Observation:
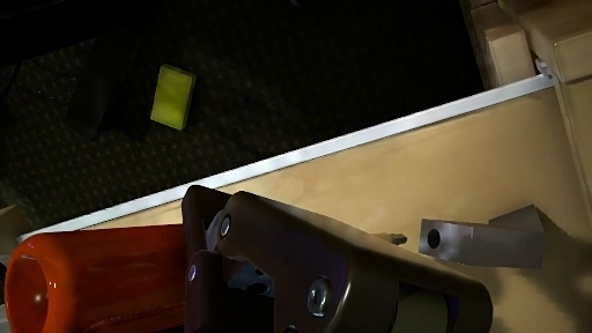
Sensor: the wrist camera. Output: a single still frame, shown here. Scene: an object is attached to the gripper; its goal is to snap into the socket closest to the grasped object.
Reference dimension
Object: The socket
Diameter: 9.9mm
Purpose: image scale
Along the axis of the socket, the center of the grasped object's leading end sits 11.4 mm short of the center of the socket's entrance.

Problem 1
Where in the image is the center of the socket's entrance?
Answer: (433, 238)

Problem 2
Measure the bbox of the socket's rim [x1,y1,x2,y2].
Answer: [427, 228, 440, 248]

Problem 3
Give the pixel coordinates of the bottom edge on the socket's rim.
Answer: (433, 248)

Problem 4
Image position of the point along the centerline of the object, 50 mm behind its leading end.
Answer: (352, 246)

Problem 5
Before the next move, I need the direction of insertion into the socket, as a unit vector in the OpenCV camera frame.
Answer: [0.90, 0.11, 0.42]

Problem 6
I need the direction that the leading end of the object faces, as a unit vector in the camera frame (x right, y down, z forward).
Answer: [0.62, 0.03, 0.78]

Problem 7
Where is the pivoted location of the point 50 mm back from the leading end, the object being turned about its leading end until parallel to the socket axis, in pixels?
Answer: (318, 232)

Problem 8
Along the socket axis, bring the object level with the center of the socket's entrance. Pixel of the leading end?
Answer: (424, 239)

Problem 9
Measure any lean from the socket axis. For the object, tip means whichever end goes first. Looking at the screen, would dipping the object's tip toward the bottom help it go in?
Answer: Yes

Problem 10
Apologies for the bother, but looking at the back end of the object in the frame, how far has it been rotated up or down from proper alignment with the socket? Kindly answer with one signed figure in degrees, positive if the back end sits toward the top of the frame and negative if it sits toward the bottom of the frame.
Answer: -5.8°

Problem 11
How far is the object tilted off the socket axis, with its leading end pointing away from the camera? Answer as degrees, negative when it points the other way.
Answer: +26.0

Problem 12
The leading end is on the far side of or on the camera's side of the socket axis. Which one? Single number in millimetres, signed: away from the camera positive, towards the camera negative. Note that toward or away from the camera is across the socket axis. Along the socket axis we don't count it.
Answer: +7.5

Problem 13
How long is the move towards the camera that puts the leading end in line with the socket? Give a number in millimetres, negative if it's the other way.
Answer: +7.5

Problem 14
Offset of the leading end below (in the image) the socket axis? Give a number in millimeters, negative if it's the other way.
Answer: +0.8
